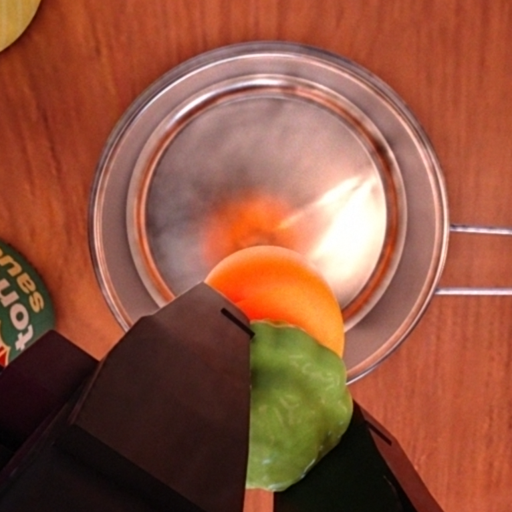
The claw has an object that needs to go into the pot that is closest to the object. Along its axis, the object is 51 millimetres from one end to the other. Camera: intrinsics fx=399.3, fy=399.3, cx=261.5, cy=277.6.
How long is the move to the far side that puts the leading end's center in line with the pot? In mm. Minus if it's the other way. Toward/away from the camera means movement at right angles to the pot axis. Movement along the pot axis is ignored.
-17.2
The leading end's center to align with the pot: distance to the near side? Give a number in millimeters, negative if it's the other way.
17.2
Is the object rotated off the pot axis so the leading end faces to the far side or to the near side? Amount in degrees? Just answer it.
1 deg to the far side
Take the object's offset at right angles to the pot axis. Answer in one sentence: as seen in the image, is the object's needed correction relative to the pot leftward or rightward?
Its needed correction is rightward.
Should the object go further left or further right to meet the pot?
right
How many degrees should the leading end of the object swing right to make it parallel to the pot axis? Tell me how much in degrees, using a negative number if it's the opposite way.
-1
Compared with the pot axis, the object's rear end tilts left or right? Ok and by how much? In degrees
1 deg left
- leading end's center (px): (265, 312)
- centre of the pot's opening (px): (270, 248)
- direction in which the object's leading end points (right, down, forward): [0.00, -0.31, 0.95]
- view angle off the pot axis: 15 deg
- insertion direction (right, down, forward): [-0.02, -0.32, 0.95]
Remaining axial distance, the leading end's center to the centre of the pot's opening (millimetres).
Hard to tell from nearly end-on: about 1 to 13 mm. A side view would settle it.
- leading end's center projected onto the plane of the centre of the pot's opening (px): (265, 307)
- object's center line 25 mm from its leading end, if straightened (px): (268, 358)
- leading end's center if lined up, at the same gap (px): (270, 251)
